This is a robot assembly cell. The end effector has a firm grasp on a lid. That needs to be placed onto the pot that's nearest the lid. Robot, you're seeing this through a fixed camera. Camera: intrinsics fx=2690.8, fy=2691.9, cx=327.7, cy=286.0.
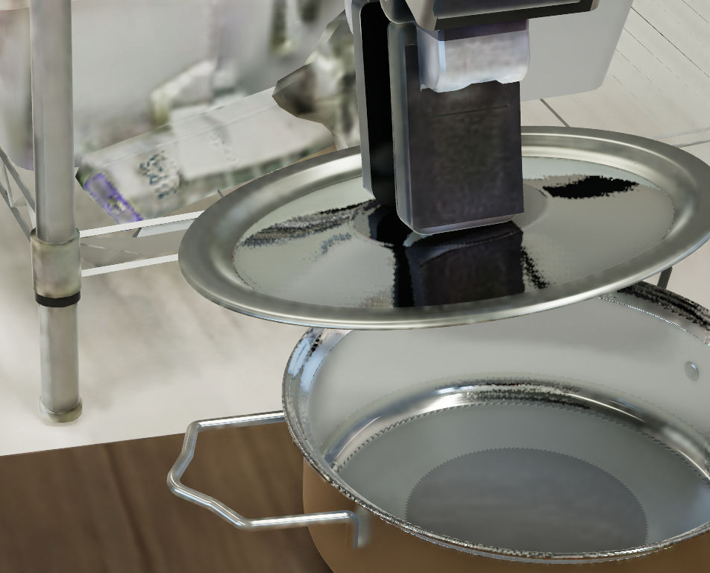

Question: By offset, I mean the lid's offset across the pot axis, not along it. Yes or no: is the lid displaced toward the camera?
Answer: Yes
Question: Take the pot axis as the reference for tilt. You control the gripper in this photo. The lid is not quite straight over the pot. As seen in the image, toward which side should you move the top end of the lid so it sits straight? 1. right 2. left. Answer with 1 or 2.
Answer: 1
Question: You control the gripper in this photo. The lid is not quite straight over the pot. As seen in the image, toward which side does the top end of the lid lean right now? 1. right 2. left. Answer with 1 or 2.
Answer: 2
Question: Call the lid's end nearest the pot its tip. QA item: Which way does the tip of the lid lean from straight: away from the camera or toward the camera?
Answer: The tip leans 11° toward the camera.
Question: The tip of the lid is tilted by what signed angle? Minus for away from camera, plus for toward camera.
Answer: +11°
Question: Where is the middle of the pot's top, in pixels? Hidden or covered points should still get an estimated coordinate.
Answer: [537, 396]
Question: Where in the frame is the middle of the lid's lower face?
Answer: [452, 233]
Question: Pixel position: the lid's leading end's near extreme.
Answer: [432, 322]
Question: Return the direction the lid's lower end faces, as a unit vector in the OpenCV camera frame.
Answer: [0.13, 0.93, 0.36]
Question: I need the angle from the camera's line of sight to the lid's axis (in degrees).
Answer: 70°
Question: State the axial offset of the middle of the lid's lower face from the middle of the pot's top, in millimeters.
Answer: 45.3 mm
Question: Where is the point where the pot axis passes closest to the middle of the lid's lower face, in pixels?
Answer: [556, 194]
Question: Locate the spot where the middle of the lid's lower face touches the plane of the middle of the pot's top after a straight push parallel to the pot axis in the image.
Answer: [438, 437]
